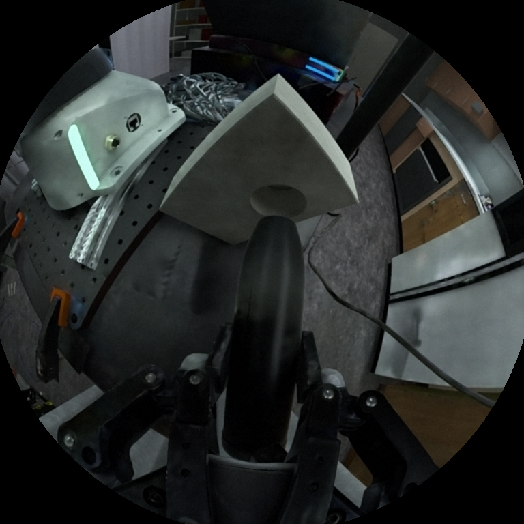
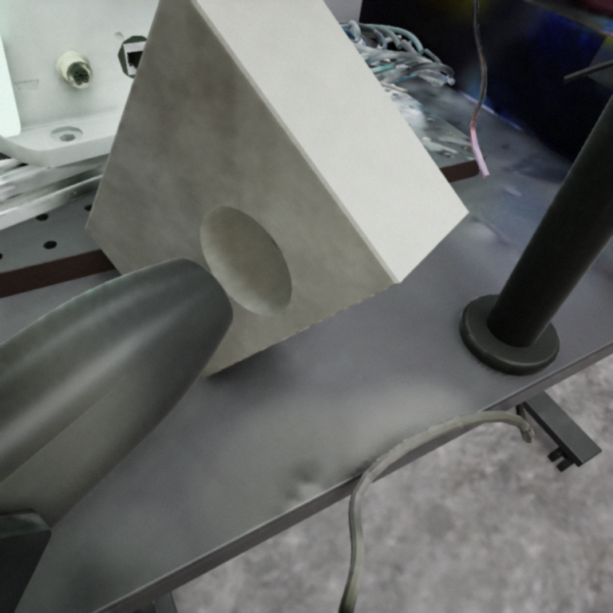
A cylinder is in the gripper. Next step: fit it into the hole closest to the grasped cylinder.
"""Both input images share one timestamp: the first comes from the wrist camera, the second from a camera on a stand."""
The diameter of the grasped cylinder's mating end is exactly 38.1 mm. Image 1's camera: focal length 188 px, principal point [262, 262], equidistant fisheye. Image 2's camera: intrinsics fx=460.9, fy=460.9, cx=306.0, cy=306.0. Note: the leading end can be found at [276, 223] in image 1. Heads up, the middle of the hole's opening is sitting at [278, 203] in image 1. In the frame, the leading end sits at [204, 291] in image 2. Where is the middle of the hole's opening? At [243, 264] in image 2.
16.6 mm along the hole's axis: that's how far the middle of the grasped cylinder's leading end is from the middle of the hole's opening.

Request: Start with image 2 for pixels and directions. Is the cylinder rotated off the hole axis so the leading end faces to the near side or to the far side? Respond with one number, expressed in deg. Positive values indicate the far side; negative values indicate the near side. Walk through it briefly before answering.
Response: If it were straight, the cylinder would be seen about 62° from end-on
It's seen about 64° from end-on
Its rear end leans 64 - 62 = 2° to the far side, so its leading end points to the near side
Answer: -2
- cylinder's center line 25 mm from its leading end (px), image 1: [273, 260]
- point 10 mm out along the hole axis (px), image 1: [277, 215]
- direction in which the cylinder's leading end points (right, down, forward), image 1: [0.10, -0.96, 0.26]
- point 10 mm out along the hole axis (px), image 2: [220, 280]
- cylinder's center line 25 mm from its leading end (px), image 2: [137, 345]
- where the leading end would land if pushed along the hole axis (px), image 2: [243, 264]
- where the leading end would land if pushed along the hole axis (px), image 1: [278, 203]
